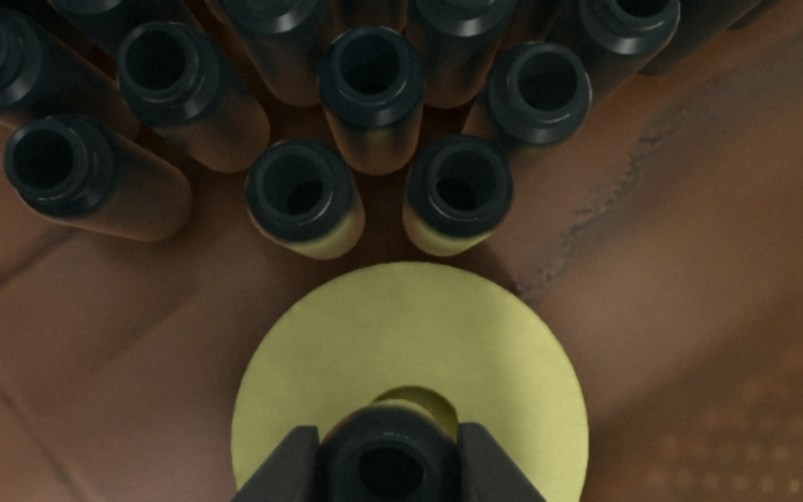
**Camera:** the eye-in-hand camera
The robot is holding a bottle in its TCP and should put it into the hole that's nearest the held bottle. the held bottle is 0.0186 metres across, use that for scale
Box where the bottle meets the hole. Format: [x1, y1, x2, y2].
[280, 282, 500, 502]
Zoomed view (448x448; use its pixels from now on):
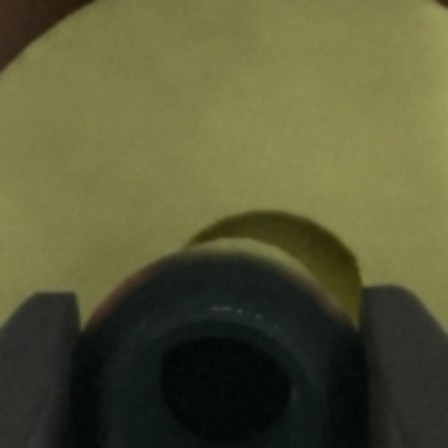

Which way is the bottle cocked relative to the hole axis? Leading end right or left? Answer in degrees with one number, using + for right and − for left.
+1

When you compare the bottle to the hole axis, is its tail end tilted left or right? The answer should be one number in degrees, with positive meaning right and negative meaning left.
-1

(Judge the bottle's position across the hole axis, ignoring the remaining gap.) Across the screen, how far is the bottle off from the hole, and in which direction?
3.0 mm to the left

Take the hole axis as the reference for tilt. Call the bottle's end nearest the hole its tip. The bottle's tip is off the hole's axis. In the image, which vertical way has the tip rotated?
Down

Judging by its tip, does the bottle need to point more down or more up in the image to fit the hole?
up

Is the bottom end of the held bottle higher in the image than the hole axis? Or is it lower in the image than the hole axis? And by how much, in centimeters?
0.01 cm lower
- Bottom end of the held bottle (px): (233, 346)
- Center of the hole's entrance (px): (264, 323)
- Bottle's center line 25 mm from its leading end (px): (228, 369)
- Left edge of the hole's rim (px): (152, 323)
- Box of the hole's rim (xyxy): [153, 210, 376, 436]
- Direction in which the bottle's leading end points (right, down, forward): [0.01, 0.16, 0.99]

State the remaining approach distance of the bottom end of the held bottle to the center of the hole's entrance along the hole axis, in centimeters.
Hard to tell from nearly end-on: probably 0.00 to 1.70 cm. A side view would settle it.
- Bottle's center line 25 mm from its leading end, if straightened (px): (234, 406)
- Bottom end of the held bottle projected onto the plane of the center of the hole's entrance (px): (233, 324)
